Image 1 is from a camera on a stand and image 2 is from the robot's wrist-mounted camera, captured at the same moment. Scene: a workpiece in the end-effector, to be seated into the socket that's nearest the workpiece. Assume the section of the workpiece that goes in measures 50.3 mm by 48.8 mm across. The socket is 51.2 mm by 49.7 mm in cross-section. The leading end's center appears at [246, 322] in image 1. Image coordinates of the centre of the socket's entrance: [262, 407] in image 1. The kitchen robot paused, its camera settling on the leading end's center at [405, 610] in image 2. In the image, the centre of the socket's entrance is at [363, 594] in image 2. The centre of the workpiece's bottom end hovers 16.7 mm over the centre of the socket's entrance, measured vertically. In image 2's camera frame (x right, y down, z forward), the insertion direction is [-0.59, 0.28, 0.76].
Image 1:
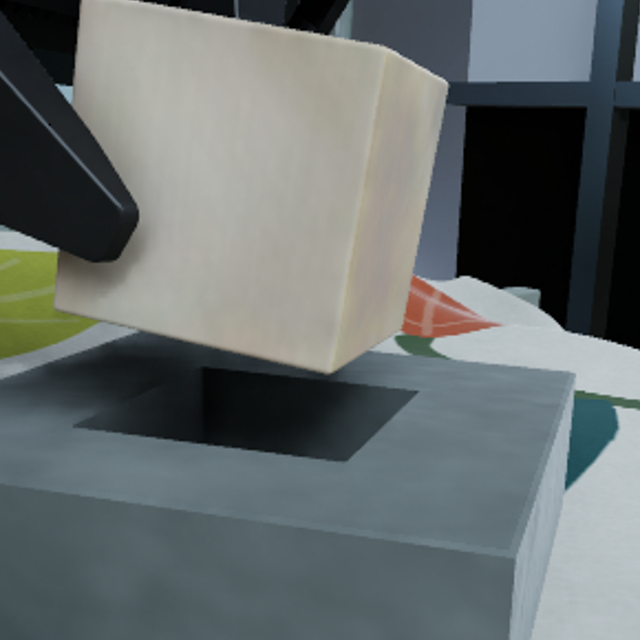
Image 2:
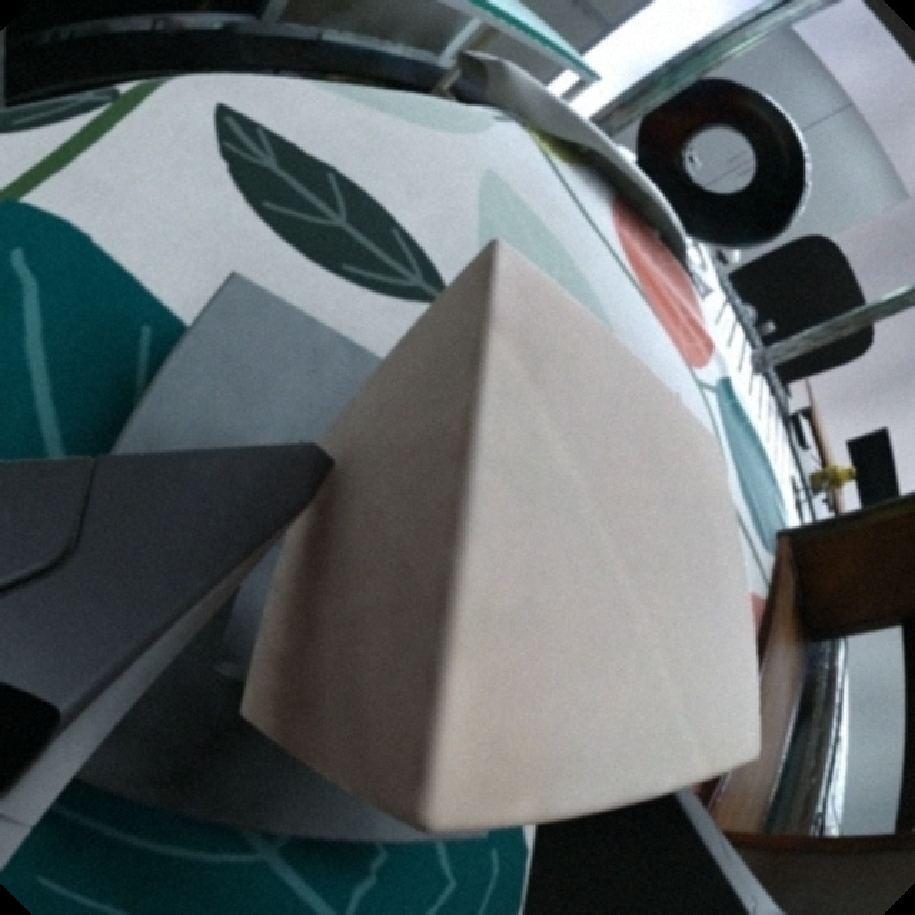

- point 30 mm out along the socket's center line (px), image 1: [263, 252]
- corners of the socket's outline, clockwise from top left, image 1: [70, 426], [199, 366], [419, 390], [349, 463]
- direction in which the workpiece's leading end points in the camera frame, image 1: [-0.19, 0.95, 0.26]
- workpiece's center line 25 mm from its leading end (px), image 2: [498, 587]
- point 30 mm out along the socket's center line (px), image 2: [443, 591]
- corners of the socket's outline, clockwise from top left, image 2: [298, 439], [476, 528], [431, 727], [213, 673]
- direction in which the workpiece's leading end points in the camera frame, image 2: [-0.59, 0.40, 0.71]
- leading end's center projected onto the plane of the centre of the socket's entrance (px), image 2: [366, 608]
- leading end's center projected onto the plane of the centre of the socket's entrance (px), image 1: [246, 407]

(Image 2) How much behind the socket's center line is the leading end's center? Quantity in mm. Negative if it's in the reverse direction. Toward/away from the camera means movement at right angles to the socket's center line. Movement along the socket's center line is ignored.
0.8

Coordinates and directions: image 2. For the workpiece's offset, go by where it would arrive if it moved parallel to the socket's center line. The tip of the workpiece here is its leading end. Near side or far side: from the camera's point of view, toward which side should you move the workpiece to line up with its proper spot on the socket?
Near side

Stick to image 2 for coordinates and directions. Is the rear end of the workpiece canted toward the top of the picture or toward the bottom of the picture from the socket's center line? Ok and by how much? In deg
7° up

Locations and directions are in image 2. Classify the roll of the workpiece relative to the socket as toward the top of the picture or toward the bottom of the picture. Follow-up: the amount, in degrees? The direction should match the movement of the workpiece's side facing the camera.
1° down
